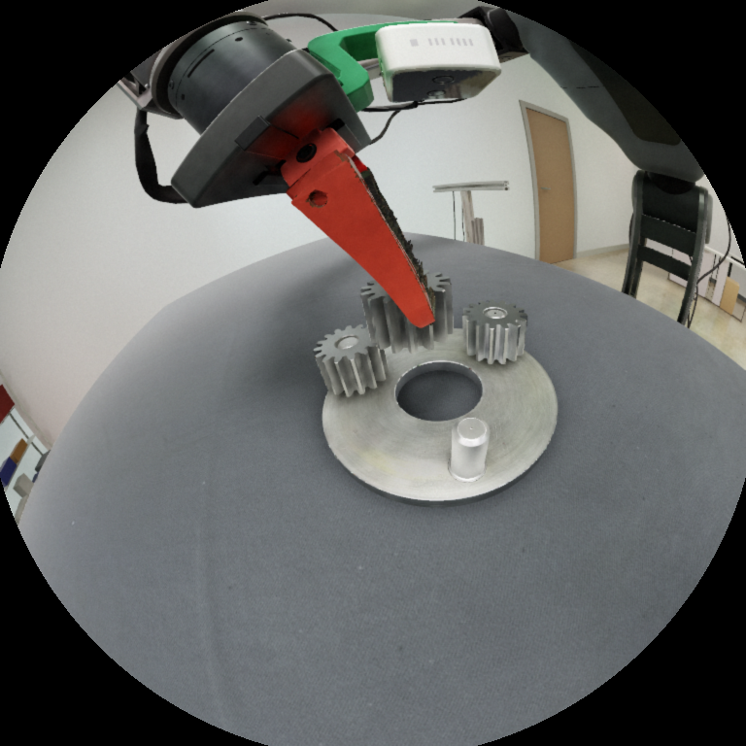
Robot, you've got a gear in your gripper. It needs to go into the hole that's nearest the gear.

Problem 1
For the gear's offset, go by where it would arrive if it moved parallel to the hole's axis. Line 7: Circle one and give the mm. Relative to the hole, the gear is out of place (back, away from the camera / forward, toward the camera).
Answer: Back, away from the camera, 3 mm

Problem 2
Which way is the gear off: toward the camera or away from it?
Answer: Away from the camera, 3 mm.

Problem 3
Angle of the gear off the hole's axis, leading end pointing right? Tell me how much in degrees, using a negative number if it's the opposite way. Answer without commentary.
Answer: -1
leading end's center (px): (411, 330)
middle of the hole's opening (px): (438, 387)
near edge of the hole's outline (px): (442, 420)
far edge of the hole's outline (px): (434, 361)
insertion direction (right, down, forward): [0.20, 0.78, 0.59]
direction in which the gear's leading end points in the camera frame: [0.19, 0.78, 0.60]
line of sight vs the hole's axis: 48°
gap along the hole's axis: 37 mm
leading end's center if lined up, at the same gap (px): (434, 331)
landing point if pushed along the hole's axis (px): (419, 385)
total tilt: 1°
